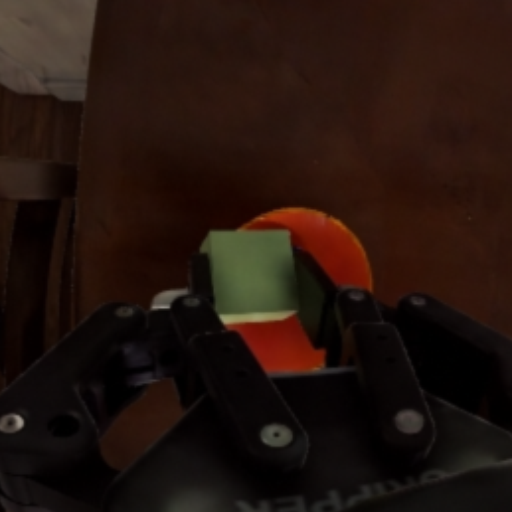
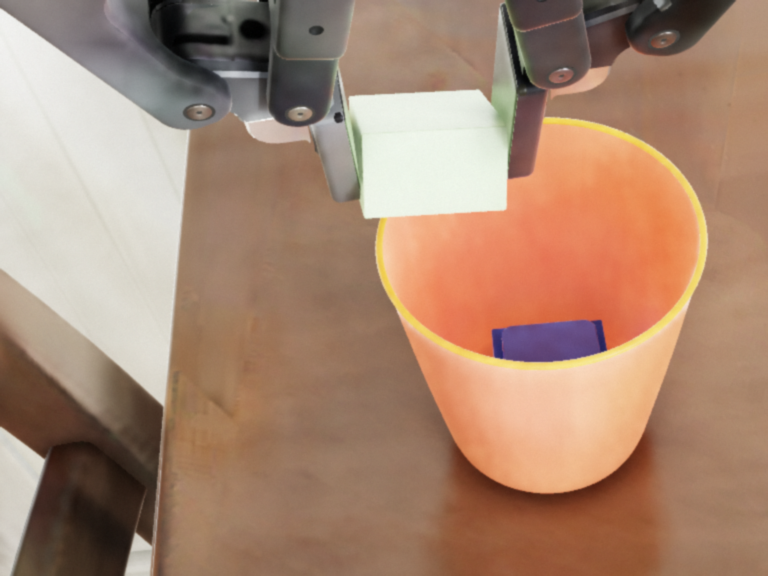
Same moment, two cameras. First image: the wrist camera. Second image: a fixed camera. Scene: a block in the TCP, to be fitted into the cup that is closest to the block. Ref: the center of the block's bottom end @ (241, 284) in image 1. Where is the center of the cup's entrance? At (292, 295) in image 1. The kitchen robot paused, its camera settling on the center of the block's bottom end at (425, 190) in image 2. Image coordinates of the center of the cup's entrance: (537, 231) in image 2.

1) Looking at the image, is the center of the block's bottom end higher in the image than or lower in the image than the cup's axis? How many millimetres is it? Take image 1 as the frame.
higher, 8.1 mm

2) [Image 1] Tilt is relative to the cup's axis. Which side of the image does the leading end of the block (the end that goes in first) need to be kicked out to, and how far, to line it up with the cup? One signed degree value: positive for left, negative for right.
-9°

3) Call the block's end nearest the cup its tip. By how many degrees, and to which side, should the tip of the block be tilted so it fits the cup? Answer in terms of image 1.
9° to the right

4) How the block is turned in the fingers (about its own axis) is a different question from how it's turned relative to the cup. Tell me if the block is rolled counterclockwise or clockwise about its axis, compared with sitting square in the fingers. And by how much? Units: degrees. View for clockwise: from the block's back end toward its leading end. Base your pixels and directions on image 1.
counterclockwise, 4°

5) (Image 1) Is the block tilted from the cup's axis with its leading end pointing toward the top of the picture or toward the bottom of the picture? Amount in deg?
down, 26°

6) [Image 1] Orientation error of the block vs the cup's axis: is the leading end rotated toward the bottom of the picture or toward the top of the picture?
down
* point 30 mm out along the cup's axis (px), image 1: (309, 313)
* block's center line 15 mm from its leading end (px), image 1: (252, 273)
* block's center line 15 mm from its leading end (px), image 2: (424, 127)
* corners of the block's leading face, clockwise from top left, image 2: (351, 172), (478, 165), (506, 210), (364, 219)
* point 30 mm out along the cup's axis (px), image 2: (532, 141)
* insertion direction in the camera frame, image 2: [0.15, 0.60, 0.78]
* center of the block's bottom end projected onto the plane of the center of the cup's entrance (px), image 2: (431, 225)
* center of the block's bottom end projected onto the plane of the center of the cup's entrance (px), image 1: (238, 278)

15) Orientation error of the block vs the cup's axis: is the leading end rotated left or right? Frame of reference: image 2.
left
